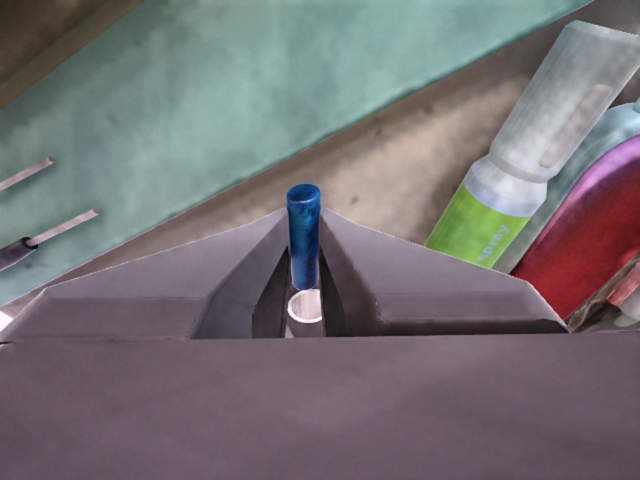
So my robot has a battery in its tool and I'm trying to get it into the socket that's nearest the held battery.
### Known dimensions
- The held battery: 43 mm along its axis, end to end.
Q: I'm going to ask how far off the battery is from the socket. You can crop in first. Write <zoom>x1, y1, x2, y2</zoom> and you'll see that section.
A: <zoom>200, 150, 410, 360</zoom>
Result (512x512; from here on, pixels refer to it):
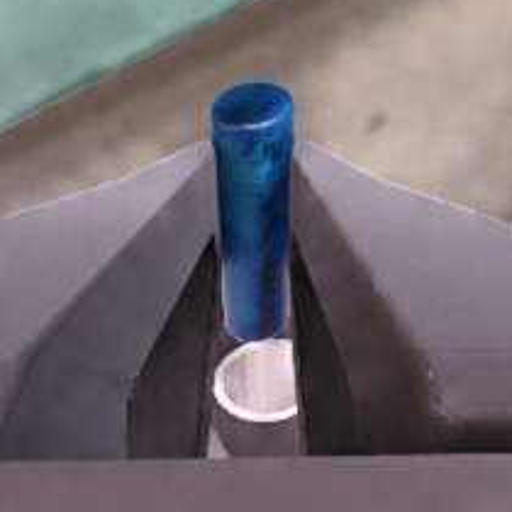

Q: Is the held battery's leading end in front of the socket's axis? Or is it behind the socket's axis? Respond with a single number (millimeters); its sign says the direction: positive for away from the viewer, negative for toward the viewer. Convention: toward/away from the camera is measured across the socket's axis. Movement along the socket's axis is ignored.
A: -0.5
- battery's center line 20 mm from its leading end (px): (254, 233)
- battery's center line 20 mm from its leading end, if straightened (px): (253, 218)
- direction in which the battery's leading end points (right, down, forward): [-0.01, 0.71, 0.70]
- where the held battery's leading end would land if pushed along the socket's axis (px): (259, 380)
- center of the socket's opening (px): (268, 377)

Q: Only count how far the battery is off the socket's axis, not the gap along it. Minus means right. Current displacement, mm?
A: 1.7 mm

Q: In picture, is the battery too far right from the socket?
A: No

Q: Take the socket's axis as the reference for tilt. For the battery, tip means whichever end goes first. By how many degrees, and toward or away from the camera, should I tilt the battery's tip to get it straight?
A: 10 degrees, toward the camera.
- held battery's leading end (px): (257, 319)
